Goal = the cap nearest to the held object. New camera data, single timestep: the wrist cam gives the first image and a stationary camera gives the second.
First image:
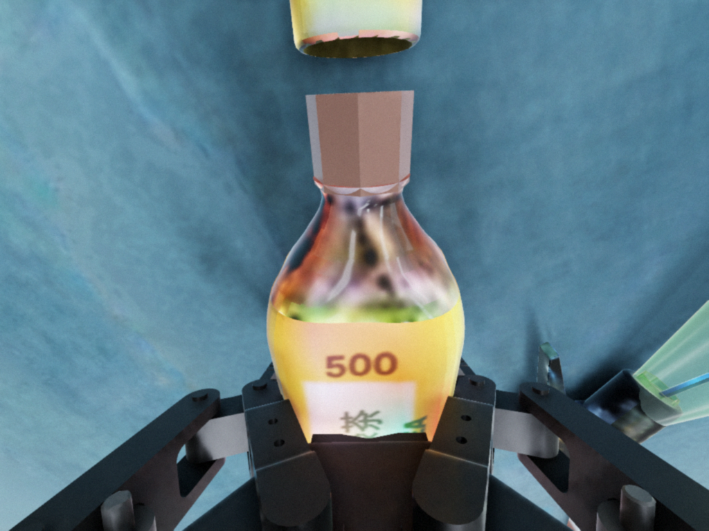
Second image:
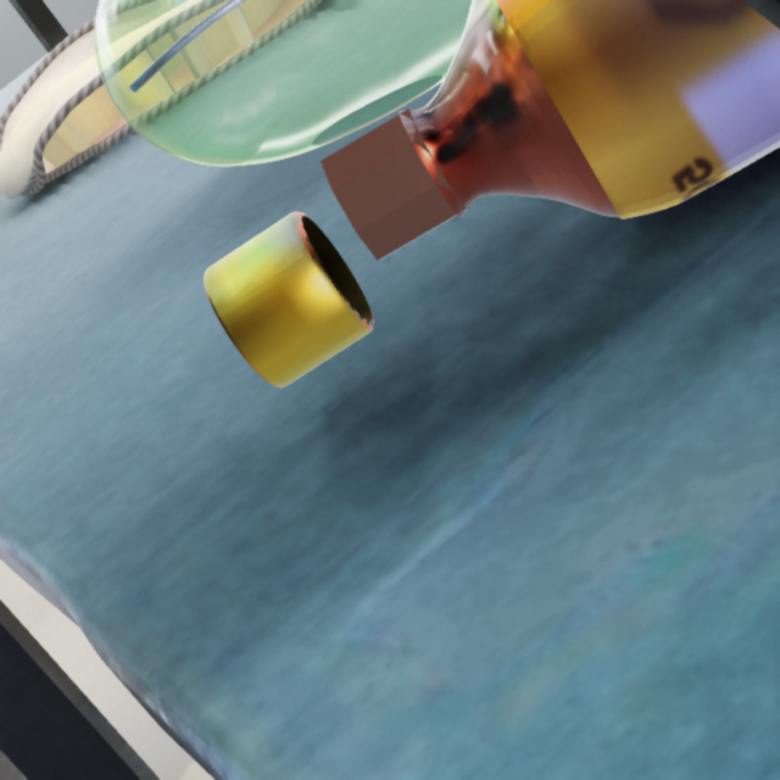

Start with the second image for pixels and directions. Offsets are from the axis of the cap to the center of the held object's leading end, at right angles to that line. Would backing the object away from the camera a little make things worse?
No
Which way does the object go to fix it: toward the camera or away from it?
Away from the camera, 2.8 mm.
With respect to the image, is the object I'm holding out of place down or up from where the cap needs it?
up
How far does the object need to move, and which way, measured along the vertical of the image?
9.2 mm toward the bottom
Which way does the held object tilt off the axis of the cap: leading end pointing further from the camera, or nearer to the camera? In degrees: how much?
0°
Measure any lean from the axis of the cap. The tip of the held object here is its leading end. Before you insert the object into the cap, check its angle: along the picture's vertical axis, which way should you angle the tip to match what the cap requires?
Down
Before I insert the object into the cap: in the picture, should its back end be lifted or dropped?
Lifted
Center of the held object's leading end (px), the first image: (359, 92)
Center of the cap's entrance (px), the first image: (357, 48)
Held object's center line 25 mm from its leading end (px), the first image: (361, 189)
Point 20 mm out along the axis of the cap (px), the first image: (360, 130)
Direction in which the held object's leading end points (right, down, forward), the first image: [-0.04, -0.87, -0.50]
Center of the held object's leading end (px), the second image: (352, 210)
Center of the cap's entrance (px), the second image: (337, 268)
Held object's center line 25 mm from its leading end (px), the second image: (447, 154)
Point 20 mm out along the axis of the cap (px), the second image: (409, 221)
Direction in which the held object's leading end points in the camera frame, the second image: [-0.86, 0.49, 0.16]
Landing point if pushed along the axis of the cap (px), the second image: (313, 236)
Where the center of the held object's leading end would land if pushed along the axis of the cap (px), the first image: (357, 41)
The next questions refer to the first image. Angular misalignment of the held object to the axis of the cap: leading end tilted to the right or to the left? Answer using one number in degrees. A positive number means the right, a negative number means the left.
1
